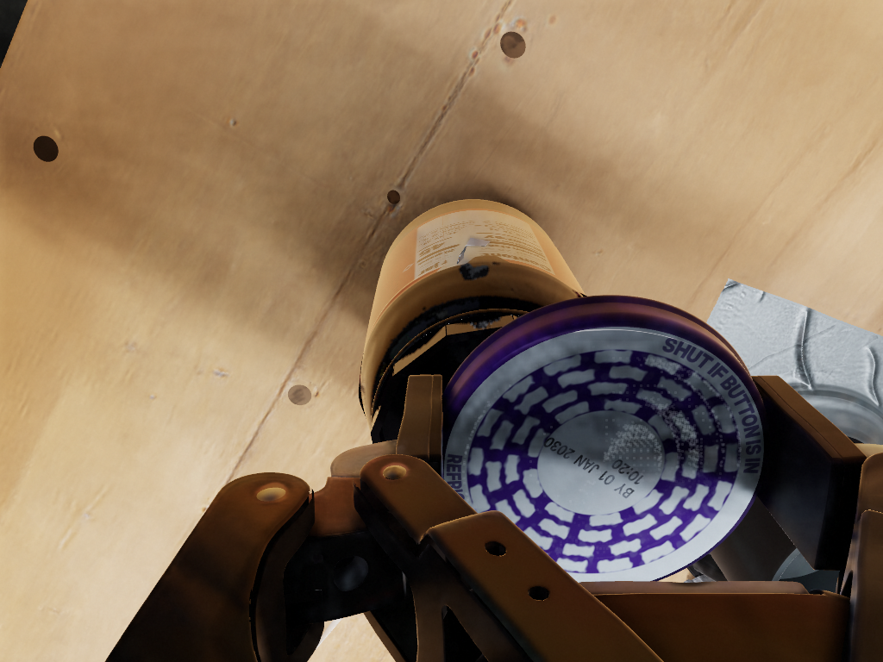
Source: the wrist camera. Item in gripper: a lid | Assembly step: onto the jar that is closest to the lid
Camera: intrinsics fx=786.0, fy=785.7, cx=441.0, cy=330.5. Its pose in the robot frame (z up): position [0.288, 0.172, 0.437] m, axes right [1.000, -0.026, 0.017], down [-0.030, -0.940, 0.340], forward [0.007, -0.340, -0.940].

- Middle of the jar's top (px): (497, 444)
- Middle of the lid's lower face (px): (594, 443)
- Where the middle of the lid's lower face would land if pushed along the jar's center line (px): (574, 396)
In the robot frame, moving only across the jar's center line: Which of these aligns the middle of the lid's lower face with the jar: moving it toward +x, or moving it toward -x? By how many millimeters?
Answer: -x, 18.0 mm
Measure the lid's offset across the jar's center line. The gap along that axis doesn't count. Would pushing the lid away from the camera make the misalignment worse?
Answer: No
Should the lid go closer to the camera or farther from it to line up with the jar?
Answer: Farther
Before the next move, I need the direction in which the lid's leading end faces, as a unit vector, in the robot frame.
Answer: [0.01, 0.10, -0.99]
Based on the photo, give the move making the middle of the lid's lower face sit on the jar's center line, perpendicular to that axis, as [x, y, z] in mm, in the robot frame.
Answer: [-18.0, -12.0, 0.0]
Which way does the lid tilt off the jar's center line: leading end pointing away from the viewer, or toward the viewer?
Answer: Toward
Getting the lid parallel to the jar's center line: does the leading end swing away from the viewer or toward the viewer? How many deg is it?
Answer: Away, 5°
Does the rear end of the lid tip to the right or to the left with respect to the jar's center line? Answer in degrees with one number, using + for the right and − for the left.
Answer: -2
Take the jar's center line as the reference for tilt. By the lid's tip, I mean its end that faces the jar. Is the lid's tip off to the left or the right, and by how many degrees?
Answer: The right, 2°
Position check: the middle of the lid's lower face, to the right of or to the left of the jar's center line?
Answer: Right
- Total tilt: 6°
